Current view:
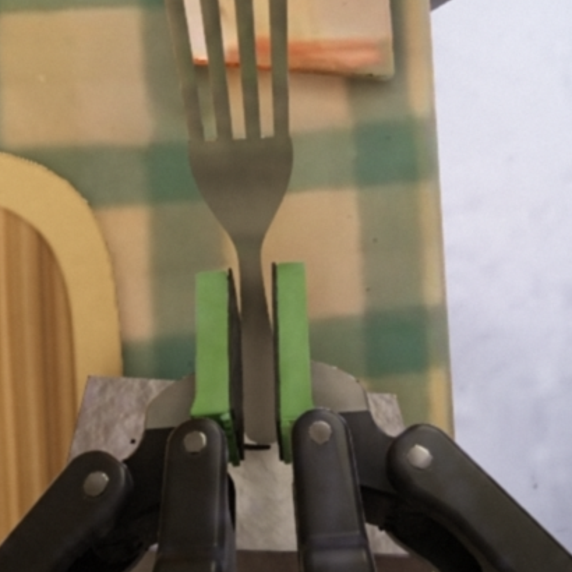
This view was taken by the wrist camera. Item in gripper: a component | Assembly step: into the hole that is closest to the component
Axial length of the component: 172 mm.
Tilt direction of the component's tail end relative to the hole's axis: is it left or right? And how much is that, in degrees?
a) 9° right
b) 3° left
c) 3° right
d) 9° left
d

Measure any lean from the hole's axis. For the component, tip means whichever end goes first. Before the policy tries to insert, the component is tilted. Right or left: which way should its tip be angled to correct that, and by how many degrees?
Left, 9 degrees

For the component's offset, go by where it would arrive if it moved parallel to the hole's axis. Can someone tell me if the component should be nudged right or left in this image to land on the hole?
It should be nudged left.

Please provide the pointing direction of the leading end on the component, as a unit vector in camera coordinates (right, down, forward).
[0.03, 0.76, 0.65]

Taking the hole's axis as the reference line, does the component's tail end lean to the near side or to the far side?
near side

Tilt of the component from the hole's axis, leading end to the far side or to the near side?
far side

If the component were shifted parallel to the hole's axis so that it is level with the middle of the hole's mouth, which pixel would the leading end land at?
[265, 449]

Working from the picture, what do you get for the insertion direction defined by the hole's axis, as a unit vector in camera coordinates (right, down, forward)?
[-0.17, 0.85, 0.50]

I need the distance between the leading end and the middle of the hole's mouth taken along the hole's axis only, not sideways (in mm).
3 mm

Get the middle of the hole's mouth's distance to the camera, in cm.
23.8 cm

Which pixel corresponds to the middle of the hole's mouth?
[248, 447]

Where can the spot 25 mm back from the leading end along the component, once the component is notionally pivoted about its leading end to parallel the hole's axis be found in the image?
[278, 396]

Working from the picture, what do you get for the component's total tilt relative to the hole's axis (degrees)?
16°
